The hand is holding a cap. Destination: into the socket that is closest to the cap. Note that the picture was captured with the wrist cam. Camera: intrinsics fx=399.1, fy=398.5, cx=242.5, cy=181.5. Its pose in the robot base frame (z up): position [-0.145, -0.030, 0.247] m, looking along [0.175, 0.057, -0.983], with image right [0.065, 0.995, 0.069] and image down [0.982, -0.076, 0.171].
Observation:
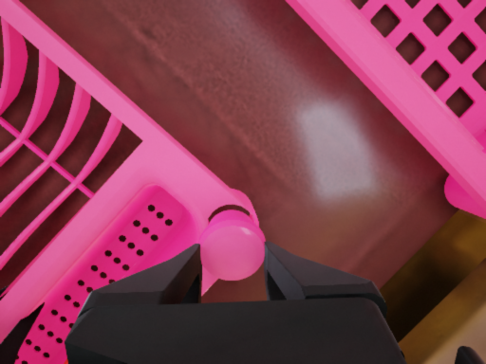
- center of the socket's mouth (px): (230, 228)
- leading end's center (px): (231, 230)
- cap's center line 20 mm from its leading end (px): (232, 254)
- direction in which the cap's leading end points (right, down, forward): [-0.06, -0.38, 0.92]
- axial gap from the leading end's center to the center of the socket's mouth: 5 mm
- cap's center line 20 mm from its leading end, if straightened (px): (233, 244)
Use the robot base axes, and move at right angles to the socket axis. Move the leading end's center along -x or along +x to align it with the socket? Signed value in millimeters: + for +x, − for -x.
0
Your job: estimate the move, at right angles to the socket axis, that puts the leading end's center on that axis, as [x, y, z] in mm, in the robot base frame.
[0.1, -0.1, 0.0]
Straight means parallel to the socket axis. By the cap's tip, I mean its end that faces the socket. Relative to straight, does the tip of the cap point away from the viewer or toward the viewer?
toward
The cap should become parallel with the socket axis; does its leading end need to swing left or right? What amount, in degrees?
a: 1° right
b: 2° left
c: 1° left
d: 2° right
b
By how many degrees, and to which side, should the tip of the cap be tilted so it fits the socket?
2° to the left
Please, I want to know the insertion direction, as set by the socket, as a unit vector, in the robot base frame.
[0.00, 0.00, -1.00]
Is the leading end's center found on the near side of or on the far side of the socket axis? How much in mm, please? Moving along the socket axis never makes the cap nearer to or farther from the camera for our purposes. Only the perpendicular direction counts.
0 mm
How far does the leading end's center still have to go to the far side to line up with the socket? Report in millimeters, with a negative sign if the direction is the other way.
0
